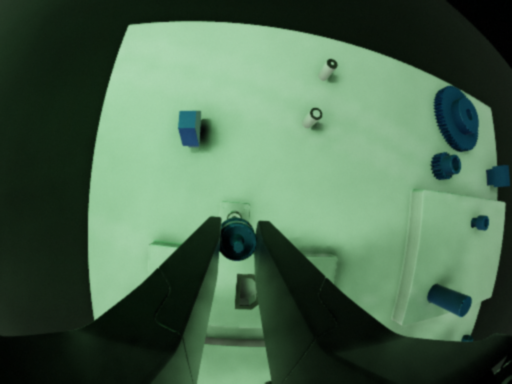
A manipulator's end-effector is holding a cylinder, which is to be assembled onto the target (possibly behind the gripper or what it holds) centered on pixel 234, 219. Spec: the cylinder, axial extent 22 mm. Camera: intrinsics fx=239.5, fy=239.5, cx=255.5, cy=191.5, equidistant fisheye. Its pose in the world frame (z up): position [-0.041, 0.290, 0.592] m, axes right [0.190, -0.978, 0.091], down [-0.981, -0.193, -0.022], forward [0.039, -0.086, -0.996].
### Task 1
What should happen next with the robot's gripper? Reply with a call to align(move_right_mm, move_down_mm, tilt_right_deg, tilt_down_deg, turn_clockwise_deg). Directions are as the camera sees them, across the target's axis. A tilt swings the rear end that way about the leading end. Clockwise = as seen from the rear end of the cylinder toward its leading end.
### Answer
align(-0.5, -3.2, -1, -1, 0)
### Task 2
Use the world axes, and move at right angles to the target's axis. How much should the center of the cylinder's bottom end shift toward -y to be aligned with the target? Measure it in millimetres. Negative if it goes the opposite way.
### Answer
-1.1
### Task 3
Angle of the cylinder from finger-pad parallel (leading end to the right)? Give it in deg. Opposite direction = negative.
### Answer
1
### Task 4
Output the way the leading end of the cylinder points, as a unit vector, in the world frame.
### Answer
[0.01, 0.03, -1.00]
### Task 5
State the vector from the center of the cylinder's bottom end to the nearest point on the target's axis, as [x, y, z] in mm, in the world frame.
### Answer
[3.0, 1.1, 0.0]
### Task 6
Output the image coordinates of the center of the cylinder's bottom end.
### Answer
(235, 235)
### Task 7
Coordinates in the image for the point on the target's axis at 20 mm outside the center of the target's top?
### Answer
(234, 223)
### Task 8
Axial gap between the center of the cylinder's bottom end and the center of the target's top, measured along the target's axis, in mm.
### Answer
Hard to tell when looking along the axis: about 29 to 43 mm. A side view would settle it.
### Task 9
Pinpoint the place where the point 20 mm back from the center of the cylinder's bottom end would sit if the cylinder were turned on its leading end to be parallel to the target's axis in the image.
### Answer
(236, 244)
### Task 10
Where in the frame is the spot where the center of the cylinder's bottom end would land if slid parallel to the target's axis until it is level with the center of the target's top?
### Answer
(235, 225)
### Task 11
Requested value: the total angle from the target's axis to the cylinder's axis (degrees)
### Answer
2°
